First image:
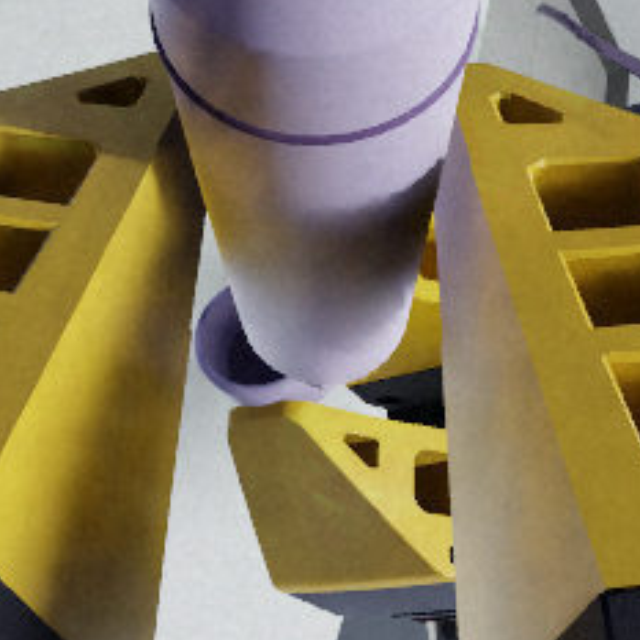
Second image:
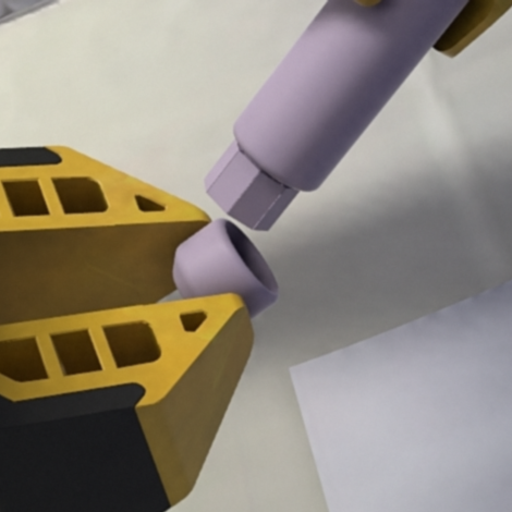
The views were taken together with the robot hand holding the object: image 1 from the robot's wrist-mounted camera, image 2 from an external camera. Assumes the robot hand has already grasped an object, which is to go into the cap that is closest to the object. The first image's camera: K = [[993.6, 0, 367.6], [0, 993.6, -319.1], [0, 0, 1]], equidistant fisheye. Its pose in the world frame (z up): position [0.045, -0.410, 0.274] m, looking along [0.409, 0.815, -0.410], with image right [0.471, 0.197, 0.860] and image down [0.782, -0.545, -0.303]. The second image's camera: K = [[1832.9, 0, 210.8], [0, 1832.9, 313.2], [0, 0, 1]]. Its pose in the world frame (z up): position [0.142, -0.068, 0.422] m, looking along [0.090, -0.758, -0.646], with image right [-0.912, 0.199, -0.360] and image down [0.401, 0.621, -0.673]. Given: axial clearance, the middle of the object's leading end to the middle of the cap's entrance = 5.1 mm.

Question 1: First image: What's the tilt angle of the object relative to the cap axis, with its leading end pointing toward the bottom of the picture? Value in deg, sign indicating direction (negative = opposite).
-7

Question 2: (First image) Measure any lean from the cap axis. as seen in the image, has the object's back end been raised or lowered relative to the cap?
it's been lowered.

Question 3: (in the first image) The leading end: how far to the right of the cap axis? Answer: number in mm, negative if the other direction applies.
12.2

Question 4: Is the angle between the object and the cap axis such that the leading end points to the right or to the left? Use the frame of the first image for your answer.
left

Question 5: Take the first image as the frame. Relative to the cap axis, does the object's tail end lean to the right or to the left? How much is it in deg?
right, 16°

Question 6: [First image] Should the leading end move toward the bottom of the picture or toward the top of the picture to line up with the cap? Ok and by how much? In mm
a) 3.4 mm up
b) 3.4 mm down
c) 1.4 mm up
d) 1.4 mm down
a

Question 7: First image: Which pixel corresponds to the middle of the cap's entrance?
[256, 332]

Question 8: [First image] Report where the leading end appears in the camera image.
[325, 336]

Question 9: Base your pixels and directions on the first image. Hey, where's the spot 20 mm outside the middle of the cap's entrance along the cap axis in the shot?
[208, 279]

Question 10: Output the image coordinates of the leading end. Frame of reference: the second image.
[235, 205]

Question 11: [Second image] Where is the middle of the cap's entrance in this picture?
[251, 257]

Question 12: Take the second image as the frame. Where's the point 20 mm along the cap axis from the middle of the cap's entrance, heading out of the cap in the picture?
[328, 202]

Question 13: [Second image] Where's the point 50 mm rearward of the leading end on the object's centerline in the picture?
[386, 12]

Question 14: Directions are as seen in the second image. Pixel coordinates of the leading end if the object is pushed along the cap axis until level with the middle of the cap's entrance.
[215, 219]

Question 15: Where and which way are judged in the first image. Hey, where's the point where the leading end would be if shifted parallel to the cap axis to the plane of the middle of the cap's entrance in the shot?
[335, 347]

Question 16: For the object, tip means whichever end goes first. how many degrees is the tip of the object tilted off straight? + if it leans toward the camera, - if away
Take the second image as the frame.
-7°

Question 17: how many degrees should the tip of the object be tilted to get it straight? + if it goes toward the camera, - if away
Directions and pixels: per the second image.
+7°
